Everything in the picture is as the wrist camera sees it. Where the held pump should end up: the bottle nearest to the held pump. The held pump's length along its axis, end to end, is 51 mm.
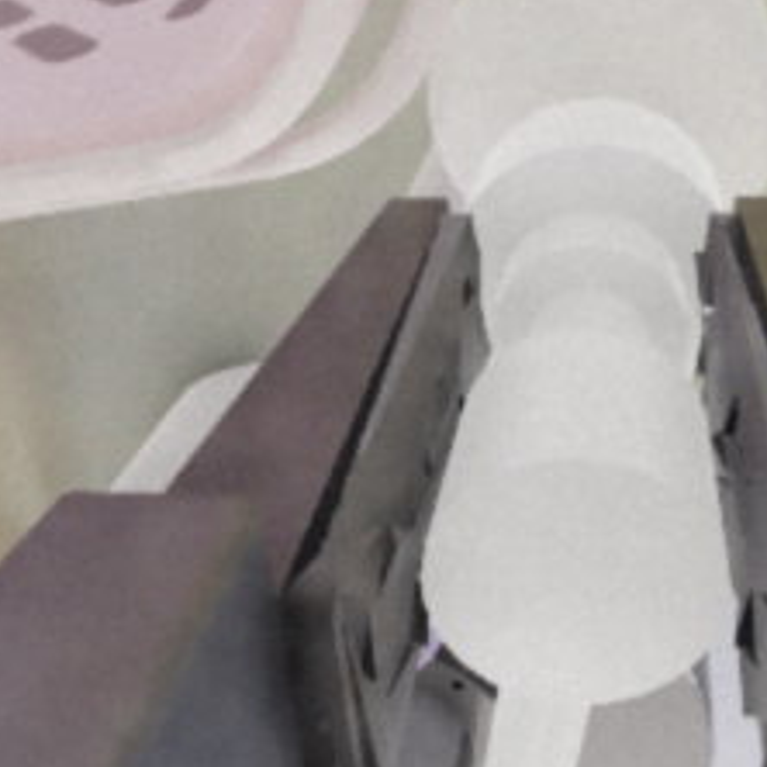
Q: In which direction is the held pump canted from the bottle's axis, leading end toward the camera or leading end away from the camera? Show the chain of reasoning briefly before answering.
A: Leading end at [597, 218]
50 mm back along its center line: [565, 607]
If it were straight, that would be at [551, 658]
The difference has a component of 49.2 px toward the camera
At about 13.12 px/mm, that's 49.2 / 13.12 = 3.8 mm
Its tail end leans asin(3.8 / 50) = 4° that way, so its leading end points away from the camera
Answer: Away
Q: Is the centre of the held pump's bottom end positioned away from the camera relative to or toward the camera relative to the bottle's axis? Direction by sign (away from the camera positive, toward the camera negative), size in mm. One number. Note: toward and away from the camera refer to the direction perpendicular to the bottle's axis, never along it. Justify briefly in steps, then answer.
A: Leading end at [597, 218], bottle at [603, 151]
Gap along the axis ≈ 15.5 mm
Pushed straight on, it lands at [603, 154]
Its miss has a component of 3.5 px away from the camera
Scale that way ≈ 8.0 px/mm
Offset = 3.5 / 8.0 = 0.4 mm
Answer: 0.4
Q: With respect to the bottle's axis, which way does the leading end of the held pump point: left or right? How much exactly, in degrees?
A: Left, 1°
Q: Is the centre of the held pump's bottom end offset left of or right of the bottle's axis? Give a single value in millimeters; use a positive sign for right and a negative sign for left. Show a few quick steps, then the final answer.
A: Leading end at [597, 218], bottle at [603, 151]
Gap along the axis ≈ 15.5 mm
Pushed straight on, it lands at [603, 154]
Its miss has a component of 0.9 px right
Scale that way ≈ 8.75 px/mm
Offset = 0.9 / 8.75 = 0.1 mm
Answer: 0.1
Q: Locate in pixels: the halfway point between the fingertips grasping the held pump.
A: [591, 296]
